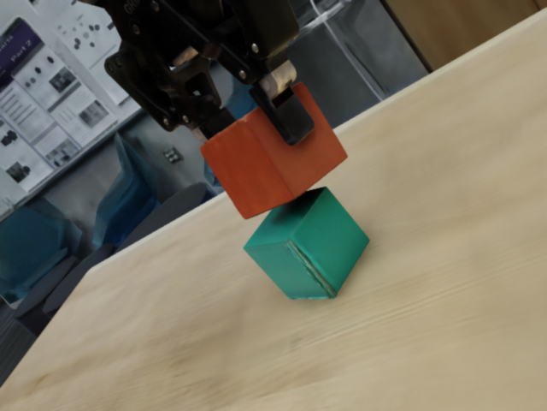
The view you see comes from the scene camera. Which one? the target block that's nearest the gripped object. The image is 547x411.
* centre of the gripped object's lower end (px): [296, 189]
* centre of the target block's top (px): [284, 217]
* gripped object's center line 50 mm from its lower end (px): [249, 114]
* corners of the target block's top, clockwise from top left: [280, 196], [328, 184], [287, 241], [241, 248]
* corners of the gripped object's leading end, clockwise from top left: [244, 221], [296, 181], [349, 156], [295, 199]
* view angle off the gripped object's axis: 83°
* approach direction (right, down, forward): [0.63, 0.71, 0.33]
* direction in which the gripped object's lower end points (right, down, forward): [0.53, 0.84, 0.12]
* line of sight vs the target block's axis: 69°
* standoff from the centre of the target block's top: 8 mm
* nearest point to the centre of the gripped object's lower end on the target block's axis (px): [275, 207]
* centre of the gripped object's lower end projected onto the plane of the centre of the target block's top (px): [304, 199]
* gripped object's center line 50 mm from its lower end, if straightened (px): [240, 123]
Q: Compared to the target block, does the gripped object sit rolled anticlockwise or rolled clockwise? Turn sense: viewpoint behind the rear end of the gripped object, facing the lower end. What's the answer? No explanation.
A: anticlockwise
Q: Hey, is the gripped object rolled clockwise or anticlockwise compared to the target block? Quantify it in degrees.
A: anticlockwise, 4°
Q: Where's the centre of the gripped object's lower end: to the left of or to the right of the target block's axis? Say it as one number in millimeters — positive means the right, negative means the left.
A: 16
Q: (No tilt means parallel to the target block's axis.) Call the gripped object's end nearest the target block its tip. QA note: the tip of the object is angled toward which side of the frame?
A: Left
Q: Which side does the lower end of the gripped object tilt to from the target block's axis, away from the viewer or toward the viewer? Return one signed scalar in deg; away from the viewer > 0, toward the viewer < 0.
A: -12
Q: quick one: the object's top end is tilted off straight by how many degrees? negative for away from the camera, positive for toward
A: -12°
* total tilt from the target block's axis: 15°
